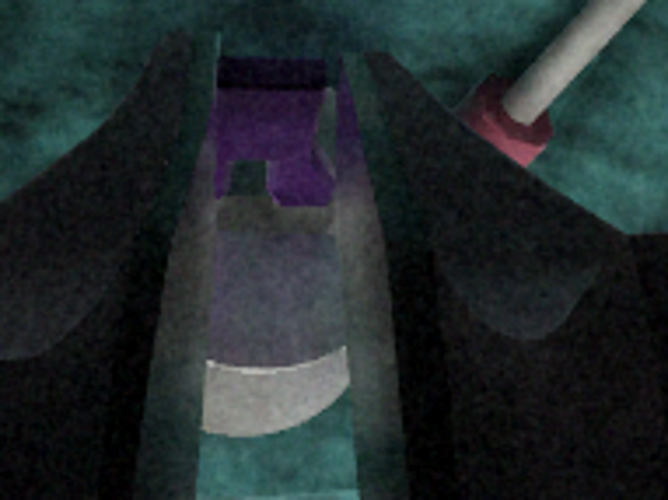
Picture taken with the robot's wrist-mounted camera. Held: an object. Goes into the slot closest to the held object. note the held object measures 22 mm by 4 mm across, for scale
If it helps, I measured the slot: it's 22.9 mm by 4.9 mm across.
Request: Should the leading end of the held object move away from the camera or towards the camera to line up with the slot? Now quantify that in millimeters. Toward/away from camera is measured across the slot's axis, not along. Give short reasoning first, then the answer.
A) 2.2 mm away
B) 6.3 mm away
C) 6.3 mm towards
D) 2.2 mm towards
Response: Leading end at (246, 194), slot at (257, 214)
Gap along the axis ≈ 0.5 mm
Pushed straight in, it lands at (246, 196)
Its miss has a component of 15.9 px away from the camera
Scale that way ≈ 7.11 px/mm
Offset = 15.9 / 7.11 = 2.2 mm
Final answer: D

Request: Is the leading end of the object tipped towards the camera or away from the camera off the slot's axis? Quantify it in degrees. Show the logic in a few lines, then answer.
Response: If it were straight, the object would be seen about 20° from end-on
It's seen about 21° from end-on
Its tail end leans 21 - 20 = 1° away from the camera, so its leading end points towards the camera
Final answer: 1 degree towards

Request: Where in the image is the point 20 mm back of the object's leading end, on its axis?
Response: (254, 134)

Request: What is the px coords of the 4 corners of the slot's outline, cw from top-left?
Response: (170, 193), (345, 199), (346, 234), (168, 228)
